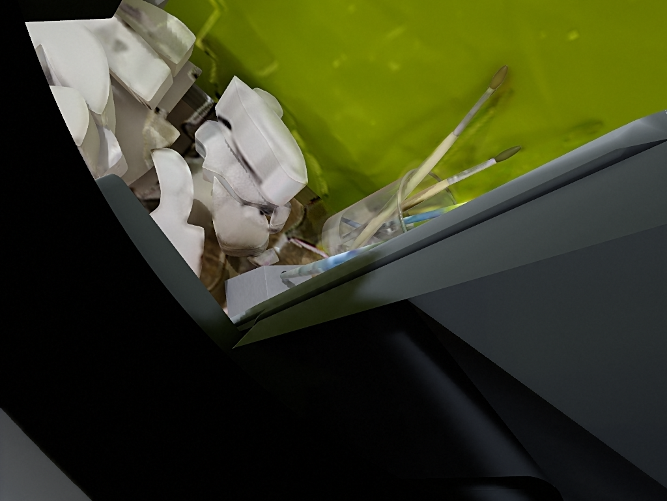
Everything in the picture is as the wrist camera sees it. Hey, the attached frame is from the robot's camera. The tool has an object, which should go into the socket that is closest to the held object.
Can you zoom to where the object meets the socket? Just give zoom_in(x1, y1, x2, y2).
zoom_in(250, 220, 350, 320)
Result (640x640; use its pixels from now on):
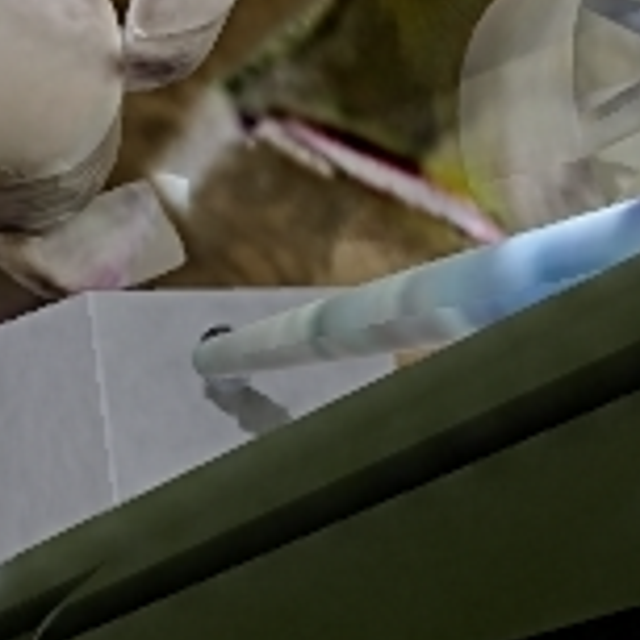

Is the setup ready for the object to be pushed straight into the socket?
Not yet. Swing the object's rear end 17° to the far side, pivoting on its leading end. Move the object 4.2 mm to the far side. Then guide it straight in.
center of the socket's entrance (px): (225, 359)
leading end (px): (211, 359)
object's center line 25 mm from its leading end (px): (317, 334)
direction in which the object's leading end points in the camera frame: [-0.44, 0.13, 0.89]
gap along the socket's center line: 3.4 mm
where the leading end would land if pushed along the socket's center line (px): (188, 367)
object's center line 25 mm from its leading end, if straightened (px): (389, 299)
